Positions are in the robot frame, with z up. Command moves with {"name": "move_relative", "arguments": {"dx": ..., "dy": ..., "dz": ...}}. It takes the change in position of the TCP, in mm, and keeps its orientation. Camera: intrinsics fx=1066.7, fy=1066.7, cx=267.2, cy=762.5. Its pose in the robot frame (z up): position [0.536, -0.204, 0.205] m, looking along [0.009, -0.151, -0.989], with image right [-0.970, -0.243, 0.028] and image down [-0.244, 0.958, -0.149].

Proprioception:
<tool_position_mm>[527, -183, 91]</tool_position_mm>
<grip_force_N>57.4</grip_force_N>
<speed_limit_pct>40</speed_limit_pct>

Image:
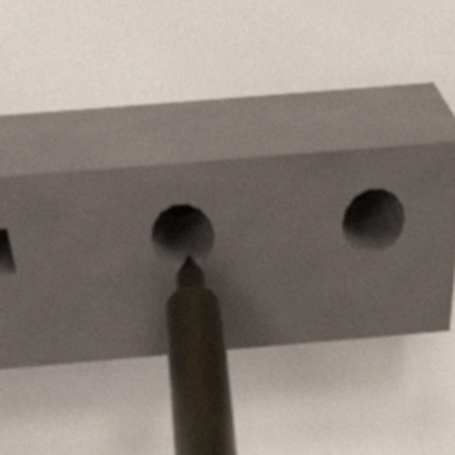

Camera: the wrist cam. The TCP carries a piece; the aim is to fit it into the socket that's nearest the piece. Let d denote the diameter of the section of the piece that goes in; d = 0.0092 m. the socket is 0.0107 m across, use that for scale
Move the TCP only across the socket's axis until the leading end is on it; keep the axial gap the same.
{"name": "move_relative", "arguments": {"dx": 1, "dy": -1, "dz": 2}}
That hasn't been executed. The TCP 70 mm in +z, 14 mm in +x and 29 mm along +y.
{"name": "move_relative", "arguments": {"dx": 14, "dy": 29, "dz": 70}}
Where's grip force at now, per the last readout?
57.4 N
